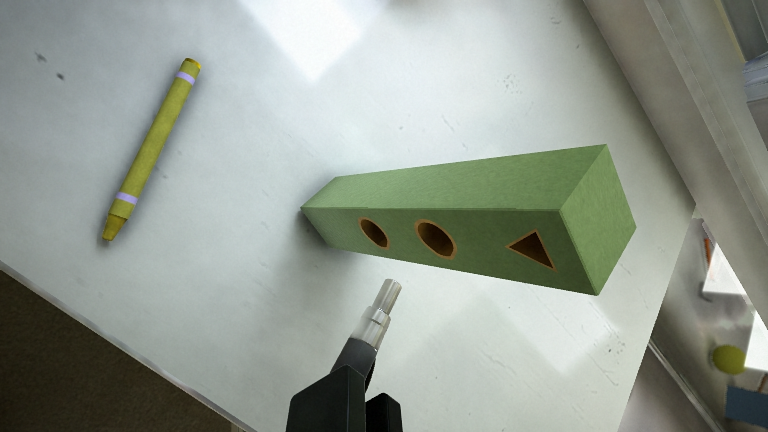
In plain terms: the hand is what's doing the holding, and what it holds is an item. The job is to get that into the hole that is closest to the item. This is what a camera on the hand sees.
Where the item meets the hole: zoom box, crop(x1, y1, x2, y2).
crop(330, 150, 530, 350)
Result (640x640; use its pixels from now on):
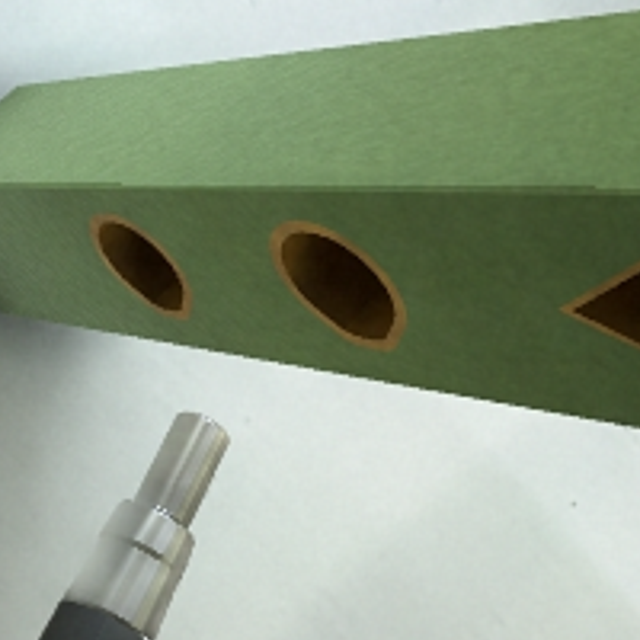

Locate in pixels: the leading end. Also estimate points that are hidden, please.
[203, 426]

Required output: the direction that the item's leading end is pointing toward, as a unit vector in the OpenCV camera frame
[0.43, -0.77, 0.48]

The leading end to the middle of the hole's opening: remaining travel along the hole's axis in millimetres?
23.5 mm

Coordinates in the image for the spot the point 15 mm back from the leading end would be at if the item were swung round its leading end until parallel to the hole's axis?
[107, 535]

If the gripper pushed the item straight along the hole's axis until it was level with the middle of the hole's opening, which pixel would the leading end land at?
[337, 275]

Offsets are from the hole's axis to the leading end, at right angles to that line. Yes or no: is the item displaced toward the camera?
Yes

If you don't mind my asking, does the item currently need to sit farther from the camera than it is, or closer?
farther

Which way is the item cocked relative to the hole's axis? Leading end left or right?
left

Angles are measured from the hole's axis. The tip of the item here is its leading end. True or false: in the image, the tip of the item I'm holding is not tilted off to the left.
False

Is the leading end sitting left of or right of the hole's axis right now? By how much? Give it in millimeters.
0.9 mm left

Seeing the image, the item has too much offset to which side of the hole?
The left
